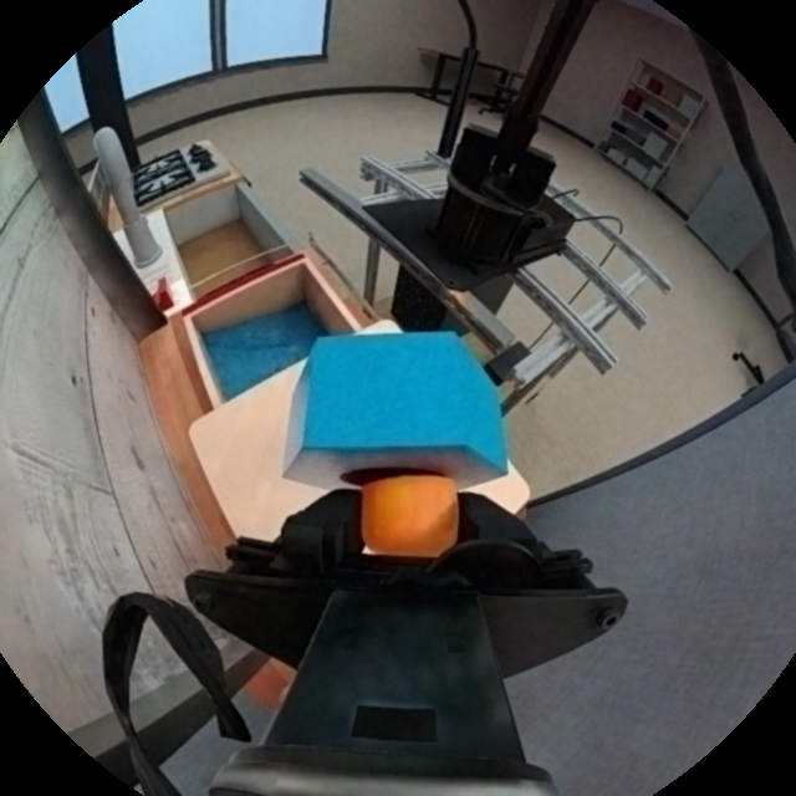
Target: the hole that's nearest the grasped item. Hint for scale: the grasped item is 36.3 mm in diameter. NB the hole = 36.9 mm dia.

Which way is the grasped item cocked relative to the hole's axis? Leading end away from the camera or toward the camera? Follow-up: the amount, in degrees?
1° toward
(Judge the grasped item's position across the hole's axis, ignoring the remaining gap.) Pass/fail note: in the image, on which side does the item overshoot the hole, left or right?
Right
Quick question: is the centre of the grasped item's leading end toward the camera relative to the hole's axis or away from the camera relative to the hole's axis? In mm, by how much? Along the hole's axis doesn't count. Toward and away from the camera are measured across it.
Unclear from this view: somewhere between 5.0 mm toward and 5.0 mm away. A closer look or another angle would help.
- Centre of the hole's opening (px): (392, 480)
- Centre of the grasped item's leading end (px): (407, 482)
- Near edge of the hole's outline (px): (391, 468)
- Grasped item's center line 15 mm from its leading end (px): (410, 521)
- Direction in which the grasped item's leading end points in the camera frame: [-0.06, -0.89, 0.44]
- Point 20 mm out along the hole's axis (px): (392, 531)
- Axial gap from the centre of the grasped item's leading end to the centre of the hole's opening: 1.5 mm
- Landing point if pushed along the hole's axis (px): (407, 478)
